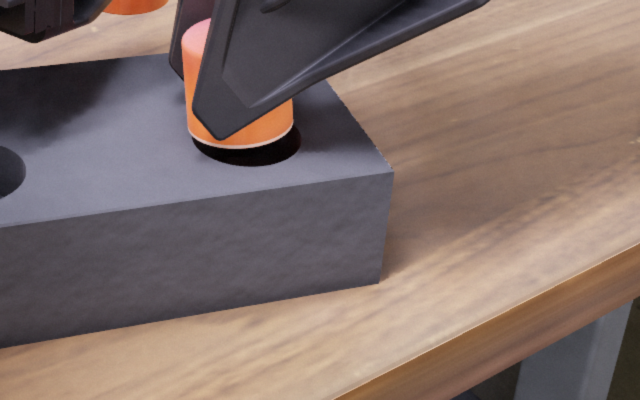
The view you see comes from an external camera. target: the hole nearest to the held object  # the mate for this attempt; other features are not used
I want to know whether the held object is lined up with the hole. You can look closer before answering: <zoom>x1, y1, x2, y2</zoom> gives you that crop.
<zoom>140, 30, 350, 240</zoom>
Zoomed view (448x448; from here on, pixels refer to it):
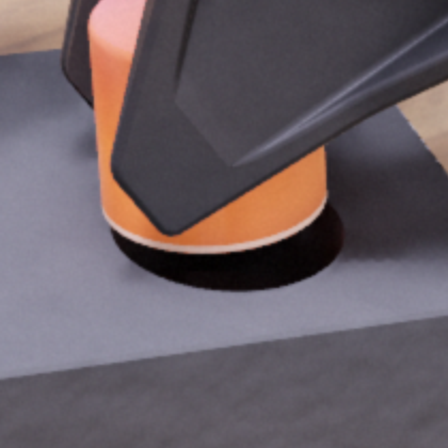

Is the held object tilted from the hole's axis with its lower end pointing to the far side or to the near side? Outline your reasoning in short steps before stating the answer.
If it were straight, the held object would be seen about 59° from end-on
It's seen about 62° from end-on
Its top leans 62 - 59 = 3° to the far side, so its lower end points to the near side
Answer: near side

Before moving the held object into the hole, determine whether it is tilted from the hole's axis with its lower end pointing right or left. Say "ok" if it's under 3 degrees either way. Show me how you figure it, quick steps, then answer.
Lower end at [214, 199]
10 mm back along its center line: [209, 126]
If it were straight, that would be at [218, 128]
The difference has a component of 9.2 px left
At about 8.38 px/mm, that's 9.2 / 8.38 = 1.1 mm
Its top leans asin(1.1 / 10) = 6° that way, so its lower end points right
Answer: right

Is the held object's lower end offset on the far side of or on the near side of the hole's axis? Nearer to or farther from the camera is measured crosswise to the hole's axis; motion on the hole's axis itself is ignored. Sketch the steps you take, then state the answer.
Lower end at [214, 199], hole at [227, 227]
Gap along the axis ≈ 1.9 mm
Pushed straight in, it lands at [213, 213]
Its miss has a component of 13.3 px to the far side
Scale that way ≈ 4.33 px/mm
Offset = 13.3 / 4.33 = 3.1 mm
Answer: far side
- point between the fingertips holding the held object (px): [112, 152]
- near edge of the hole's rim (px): [223, 291]
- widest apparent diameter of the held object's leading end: 224 px
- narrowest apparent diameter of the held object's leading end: 105 px
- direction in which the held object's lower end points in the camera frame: [0.03, 0.85, 0.52]
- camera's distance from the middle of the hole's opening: 35.9 cm
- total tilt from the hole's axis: 7 degrees
